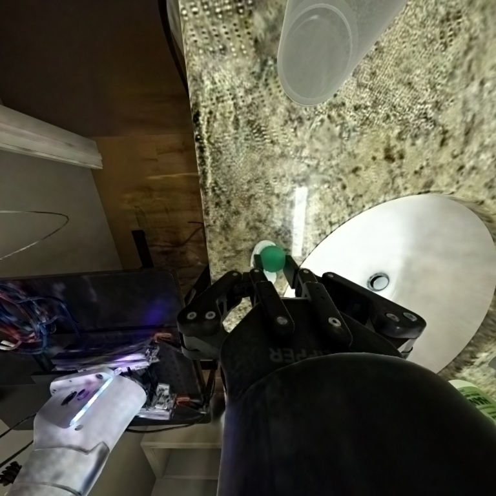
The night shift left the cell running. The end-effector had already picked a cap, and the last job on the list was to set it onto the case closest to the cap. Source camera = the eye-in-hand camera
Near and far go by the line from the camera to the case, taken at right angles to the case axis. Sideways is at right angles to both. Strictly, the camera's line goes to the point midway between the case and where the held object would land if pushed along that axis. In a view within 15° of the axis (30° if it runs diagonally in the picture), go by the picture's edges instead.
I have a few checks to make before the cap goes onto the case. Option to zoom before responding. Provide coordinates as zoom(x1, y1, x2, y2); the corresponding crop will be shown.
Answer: zoom(230, 210, 330, 310)
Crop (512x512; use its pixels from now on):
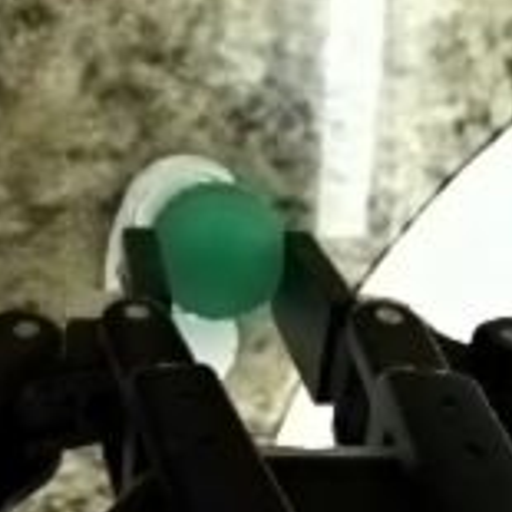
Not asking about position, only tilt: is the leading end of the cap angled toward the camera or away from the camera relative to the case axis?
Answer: away
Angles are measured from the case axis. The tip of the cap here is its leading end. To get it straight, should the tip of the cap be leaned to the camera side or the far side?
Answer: Lean it 6° to the camera side.
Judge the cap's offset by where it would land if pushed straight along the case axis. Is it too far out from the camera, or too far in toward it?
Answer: Too far out from the camera, 5.2 mm.
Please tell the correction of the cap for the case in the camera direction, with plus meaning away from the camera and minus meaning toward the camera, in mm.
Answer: -5.2 mm
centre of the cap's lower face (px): (214, 247)
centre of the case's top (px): (186, 225)
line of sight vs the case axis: 21 degrees
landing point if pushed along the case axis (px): (210, 238)
